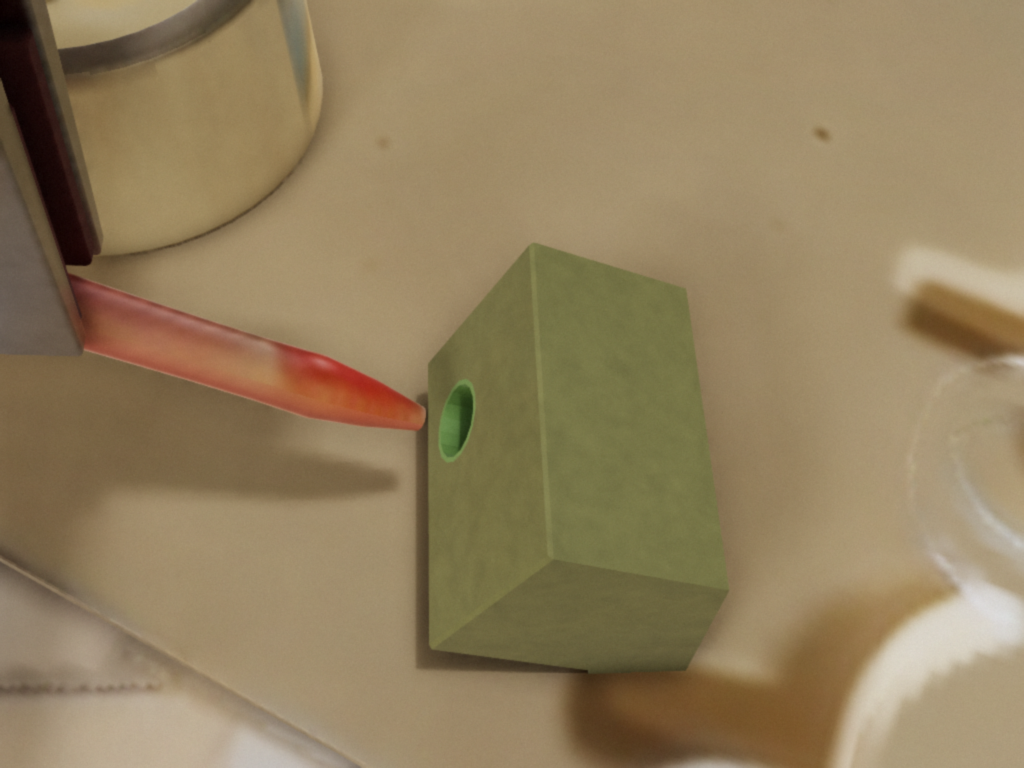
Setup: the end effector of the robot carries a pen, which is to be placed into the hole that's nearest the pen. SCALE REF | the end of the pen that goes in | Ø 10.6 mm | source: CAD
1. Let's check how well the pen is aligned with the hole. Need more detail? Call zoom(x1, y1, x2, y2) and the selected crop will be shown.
zoom(170, 230, 540, 600)
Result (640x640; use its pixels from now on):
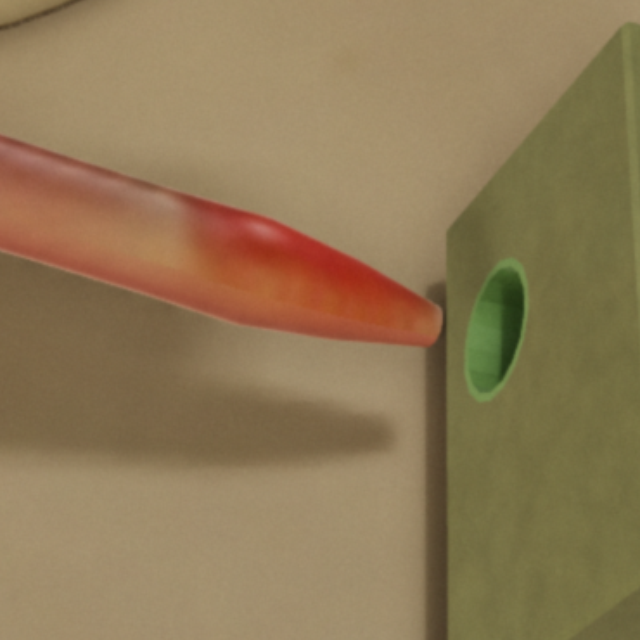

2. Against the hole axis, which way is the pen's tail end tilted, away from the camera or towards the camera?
Towards

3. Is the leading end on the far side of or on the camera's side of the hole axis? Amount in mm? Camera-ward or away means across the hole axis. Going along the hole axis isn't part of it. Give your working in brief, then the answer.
Leading end at (431, 326), hole at (495, 329)
Gap along the axis ≈ 8.0 mm
Pushed straight in, it lands at (503, 342)
Its miss has a component of 10.5 px towards the camera
Scale that way ≈ 3.8 px/mm
Offset = 10.5 / 3.8 = 2.8 mm
=> 2.8 mm to the camera's side

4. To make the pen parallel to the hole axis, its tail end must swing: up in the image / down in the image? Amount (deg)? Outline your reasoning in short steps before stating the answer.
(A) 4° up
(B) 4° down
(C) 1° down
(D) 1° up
Leading end at (431, 326)
30 mm back along its center line: (153, 240)
If it were straight, that would be at (137, 261)
The difference has a component of 23.7 px up in the image
At about 10.8 px/mm, that's 23.7 / 10.8 = 2.2 mm
Its tail end leans asin(2.2 / 30) = 4° that way, so its leading end points down in the image
=> B
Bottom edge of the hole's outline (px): (481, 393)
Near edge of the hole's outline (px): (520, 335)
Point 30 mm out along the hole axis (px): (214, 266)
